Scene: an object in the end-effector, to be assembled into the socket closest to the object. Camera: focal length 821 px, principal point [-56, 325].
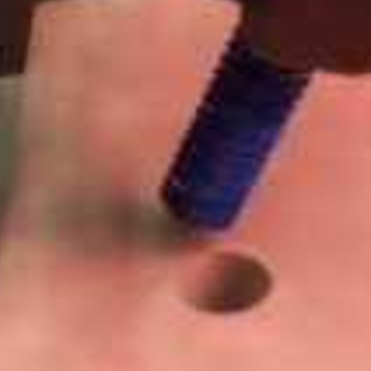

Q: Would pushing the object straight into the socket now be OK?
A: Not yet. Tilt the object's top 24° to the left and 8° toward the viewer, pivoting on its lower end. Move the object 0.24 cm to the right and 0.70 cm toward the viewer. Then push it straight in.
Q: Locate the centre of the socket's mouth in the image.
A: [220, 281]
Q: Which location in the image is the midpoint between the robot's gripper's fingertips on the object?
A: [286, 32]
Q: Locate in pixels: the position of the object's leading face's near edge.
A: [197, 229]
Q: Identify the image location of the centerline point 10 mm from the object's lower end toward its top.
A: [240, 118]
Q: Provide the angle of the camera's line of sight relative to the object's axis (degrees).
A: 64
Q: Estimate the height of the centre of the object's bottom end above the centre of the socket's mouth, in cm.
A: 0.36
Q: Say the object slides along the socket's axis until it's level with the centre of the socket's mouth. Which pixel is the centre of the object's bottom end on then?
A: [195, 237]
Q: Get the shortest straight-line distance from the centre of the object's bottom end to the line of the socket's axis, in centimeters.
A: 0.74
